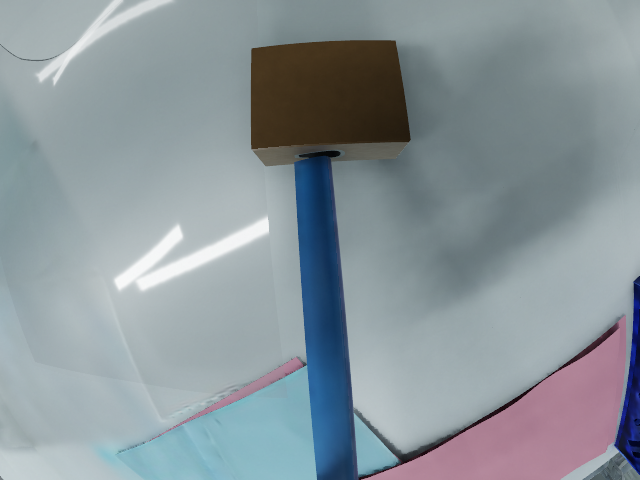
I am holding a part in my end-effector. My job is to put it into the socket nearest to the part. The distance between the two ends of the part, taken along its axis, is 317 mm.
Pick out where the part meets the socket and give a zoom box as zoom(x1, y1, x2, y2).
zoom(240, 120, 370, 250)
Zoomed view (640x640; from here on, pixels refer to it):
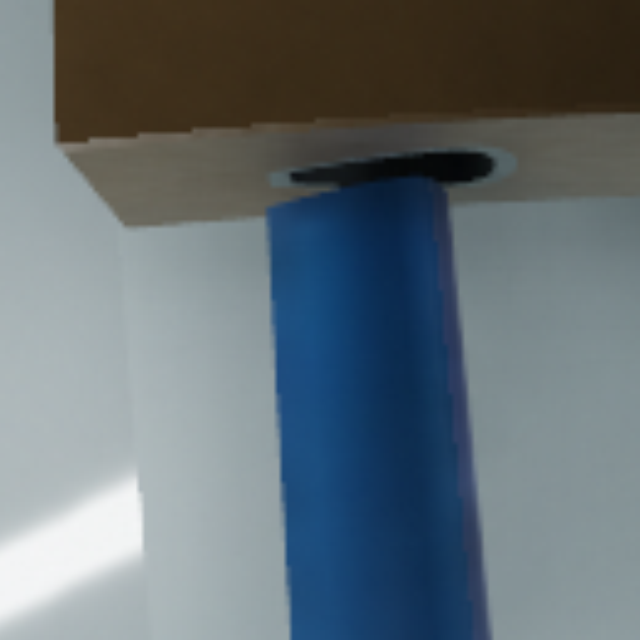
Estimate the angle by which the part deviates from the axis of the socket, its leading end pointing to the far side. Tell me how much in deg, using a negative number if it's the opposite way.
15
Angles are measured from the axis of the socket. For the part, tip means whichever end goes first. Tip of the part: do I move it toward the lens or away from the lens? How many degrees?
Toward the lens, 15°
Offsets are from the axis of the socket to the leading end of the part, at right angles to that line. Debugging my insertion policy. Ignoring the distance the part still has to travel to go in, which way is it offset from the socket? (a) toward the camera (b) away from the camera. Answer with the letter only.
a
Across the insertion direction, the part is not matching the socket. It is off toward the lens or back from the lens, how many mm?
Toward the lens, 2.2 mm.
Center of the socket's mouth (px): [393, 171]
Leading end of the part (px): [358, 207]
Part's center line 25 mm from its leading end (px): [384, 536]
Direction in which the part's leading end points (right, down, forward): [-0.08, -0.96, 0.27]
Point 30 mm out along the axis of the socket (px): [417, 577]
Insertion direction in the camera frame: [-0.06, -1.00, 0.00]
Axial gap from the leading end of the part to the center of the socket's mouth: 3.1 mm
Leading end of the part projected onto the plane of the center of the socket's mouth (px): [356, 166]
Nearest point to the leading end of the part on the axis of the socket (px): [395, 212]
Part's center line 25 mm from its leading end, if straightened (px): [378, 553]
